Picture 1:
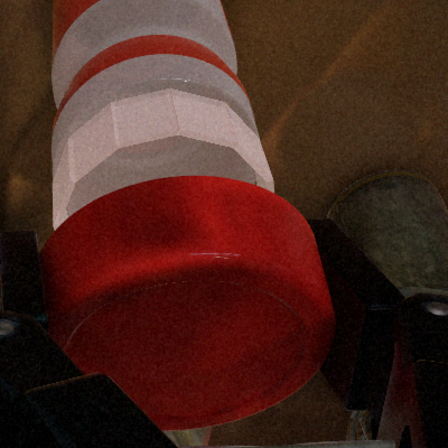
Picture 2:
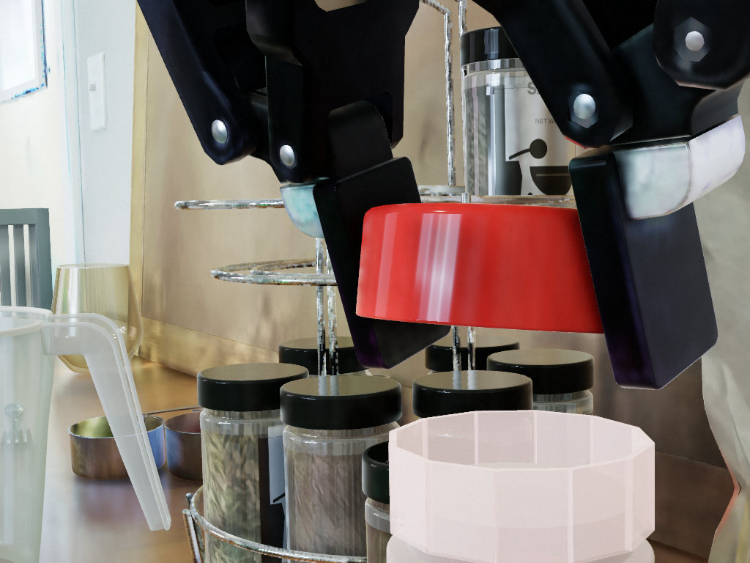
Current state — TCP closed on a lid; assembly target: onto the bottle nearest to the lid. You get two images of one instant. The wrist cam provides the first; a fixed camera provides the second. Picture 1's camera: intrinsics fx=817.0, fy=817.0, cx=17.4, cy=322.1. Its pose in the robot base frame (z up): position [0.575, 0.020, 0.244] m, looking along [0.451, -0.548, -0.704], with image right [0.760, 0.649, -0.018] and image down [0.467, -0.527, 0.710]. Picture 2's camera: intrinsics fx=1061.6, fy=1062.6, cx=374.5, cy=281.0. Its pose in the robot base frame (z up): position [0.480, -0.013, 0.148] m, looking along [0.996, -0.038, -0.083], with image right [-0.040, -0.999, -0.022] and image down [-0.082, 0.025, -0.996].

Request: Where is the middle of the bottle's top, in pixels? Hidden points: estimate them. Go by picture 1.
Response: (164, 226)

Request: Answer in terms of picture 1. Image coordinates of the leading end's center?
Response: (171, 278)

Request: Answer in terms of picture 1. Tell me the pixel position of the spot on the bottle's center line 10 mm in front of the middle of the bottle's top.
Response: (169, 256)

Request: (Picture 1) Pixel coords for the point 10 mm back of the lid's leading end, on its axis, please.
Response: (177, 318)

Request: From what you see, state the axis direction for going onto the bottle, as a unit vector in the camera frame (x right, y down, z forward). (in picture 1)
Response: [0.02, -0.71, 0.70]

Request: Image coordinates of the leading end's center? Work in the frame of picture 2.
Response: (508, 324)

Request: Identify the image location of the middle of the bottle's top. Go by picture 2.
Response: (517, 436)

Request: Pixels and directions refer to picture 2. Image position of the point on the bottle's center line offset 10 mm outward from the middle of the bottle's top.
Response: (516, 382)

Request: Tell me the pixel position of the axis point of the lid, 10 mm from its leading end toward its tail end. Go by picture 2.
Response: (512, 268)

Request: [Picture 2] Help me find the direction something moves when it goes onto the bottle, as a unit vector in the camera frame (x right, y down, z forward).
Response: [0.02, 1.00, 0.08]

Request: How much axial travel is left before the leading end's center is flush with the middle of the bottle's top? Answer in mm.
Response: 21.2 mm

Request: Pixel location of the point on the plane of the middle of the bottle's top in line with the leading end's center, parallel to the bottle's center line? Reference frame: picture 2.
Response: (510, 441)

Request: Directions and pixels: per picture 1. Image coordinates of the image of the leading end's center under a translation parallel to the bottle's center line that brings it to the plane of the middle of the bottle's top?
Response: (160, 212)

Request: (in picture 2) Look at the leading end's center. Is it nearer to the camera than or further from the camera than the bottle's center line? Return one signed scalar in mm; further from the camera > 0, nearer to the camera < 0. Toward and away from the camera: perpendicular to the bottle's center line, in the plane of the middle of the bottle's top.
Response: -3.7

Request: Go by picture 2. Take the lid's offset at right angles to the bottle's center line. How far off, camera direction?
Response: 3.7 mm too close to the camera.

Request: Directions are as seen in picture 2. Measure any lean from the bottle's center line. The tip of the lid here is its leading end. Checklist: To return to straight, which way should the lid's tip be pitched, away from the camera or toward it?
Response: The tip should be pitched 5.5° away from the camera.

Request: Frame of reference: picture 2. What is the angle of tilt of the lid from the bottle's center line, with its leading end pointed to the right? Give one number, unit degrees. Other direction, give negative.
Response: -4.0
